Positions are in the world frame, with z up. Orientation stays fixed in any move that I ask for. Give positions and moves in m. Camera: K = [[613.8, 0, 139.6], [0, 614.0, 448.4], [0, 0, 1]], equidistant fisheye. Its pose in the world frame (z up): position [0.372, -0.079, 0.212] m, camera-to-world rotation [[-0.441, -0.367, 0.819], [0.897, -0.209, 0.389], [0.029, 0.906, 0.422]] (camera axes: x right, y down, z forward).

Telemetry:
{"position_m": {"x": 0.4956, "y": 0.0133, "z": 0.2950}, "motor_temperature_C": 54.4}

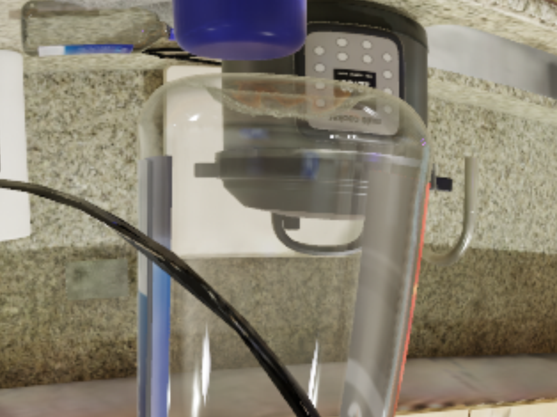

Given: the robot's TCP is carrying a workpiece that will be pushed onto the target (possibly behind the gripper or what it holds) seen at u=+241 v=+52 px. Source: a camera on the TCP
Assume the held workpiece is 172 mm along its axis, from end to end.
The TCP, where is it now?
{"x": 0.4956, "y": 0.0133, "z": 0.2950}

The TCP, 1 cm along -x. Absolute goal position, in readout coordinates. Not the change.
{"x": 0.4856, "y": 0.0133, "z": 0.2950}
